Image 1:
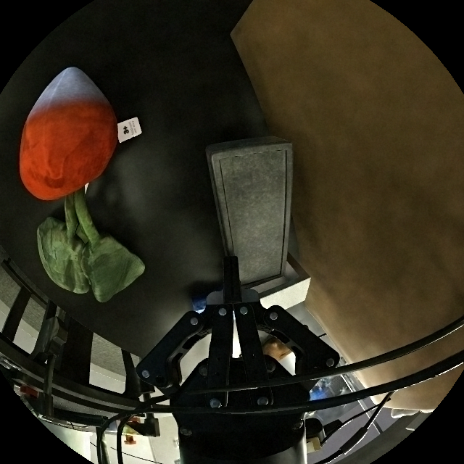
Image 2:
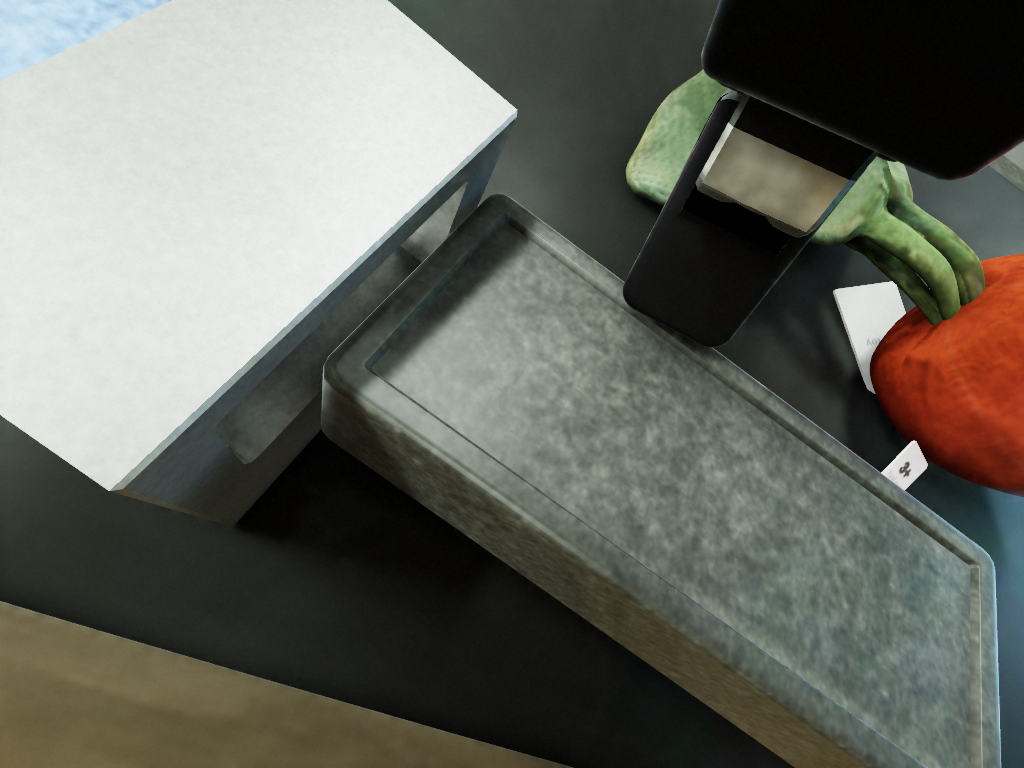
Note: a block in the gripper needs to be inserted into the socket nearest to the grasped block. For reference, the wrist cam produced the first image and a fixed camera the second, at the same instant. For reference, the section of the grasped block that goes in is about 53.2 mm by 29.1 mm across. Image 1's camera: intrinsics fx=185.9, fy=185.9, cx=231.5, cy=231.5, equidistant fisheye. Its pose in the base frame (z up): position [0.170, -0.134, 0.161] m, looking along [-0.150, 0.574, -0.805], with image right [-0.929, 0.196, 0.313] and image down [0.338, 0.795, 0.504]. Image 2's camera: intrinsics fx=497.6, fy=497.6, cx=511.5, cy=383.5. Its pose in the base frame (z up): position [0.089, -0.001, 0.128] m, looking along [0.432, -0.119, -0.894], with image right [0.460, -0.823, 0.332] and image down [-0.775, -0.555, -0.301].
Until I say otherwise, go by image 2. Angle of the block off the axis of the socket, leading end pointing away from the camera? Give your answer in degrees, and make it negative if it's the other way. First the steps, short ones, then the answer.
If it were straight, the block would be seen about 80° from end-on
It's seen about 78° from end-on
Its tail end leans 80 - 78 = 2° towards the camera, so its leading end points away from the camera
Answer: 2

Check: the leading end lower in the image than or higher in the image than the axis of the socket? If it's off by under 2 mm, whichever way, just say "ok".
Higher

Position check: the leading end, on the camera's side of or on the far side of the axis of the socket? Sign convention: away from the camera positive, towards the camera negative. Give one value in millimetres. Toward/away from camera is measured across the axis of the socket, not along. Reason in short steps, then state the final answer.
Image 2: leading end at (406, 306), socket at (356, 325)
Image 1: leading end at (256, 273), socket at (270, 276)
Let g be the gap along the axis, d the offset away from image 2's camera, and s the offset downward in image 2
s ≈ -8.4 mm
In image 2 it looks 4.9 mm out along the axis: 0.98 g + 0.22 d + 0.01 s = 4.9
In image 1 it looks -14.6 mm across the axis (right is positive): -0.78 d + 0.62 s = -14.6
Solving: g = 2.4 mm, d = 12.0 mm
Answer: 12.0

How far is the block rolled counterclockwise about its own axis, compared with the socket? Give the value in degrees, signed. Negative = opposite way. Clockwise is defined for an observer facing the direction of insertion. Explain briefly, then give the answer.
Across its leading end, its midline runs from (315, 402) to (475, 233)
Matched to the socket, that would run from (315, 407) to (478, 226)
So it's rolled about 5° clockwise
Answer: -5

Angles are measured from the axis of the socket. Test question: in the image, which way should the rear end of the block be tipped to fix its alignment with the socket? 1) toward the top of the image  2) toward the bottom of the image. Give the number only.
2

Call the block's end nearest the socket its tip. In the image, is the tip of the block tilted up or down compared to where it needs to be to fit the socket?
down
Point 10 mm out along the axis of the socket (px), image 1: (270, 269)
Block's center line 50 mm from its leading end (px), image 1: (254, 236)
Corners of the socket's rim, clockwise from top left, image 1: (240, 275), (285, 259), (299, 276), (251, 295)
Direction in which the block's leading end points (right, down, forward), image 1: [0.12, 0.79, 0.61]
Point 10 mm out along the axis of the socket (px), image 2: (404, 362)
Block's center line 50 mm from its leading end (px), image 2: (613, 455)
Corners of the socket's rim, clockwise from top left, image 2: (211, 429), (469, 178), (434, 270), (247, 468)
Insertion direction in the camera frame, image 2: [-0.78, -0.61, -0.08]
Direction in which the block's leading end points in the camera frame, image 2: [-0.81, -0.58, -0.04]
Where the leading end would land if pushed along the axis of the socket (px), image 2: (396, 298)
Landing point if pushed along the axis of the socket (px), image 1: (256, 275)

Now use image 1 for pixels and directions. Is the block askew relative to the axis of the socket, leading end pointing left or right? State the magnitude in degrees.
0°

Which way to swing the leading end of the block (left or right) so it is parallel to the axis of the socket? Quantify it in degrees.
0°
